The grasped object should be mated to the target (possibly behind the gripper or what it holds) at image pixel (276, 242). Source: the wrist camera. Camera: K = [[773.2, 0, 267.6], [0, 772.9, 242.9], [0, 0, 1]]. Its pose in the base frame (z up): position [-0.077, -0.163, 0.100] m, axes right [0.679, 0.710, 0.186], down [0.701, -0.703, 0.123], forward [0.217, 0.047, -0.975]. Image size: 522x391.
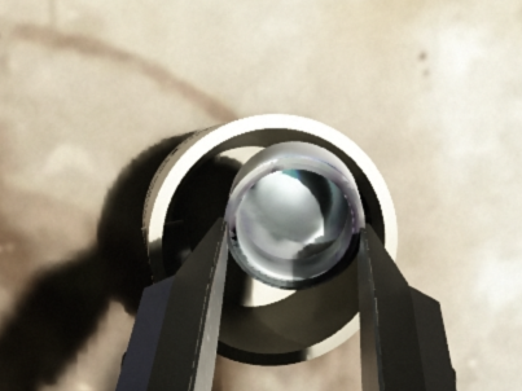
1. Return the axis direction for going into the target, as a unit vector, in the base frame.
[0.00, 0.00, -1.00]
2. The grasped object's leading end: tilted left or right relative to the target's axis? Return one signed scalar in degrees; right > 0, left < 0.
13
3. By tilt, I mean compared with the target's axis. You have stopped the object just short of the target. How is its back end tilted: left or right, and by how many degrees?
Left, 13°
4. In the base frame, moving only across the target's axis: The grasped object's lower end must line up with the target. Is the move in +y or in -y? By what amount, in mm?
8.4 mm -y
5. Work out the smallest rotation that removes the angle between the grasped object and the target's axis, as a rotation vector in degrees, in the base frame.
[-19, -1, 0]
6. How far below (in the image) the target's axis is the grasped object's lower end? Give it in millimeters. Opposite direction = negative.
-9.9
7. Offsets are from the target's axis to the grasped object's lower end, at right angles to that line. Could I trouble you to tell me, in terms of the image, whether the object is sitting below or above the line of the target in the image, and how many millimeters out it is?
Above, 9.9 mm
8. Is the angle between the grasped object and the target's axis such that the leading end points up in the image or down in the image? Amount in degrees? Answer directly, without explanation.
13 degrees up
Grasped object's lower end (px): [293, 204]
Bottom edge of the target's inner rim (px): [276, 354]
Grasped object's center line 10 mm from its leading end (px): [292, 218]
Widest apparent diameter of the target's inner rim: 228 px
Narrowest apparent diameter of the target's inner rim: 221 px
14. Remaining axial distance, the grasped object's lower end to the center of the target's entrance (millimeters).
Unclear from nearly end-on: about 1 to 21 mm. A side view would help.
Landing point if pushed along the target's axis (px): [285, 201]
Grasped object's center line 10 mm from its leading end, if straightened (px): [303, 207]
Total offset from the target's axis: 10.2 mm
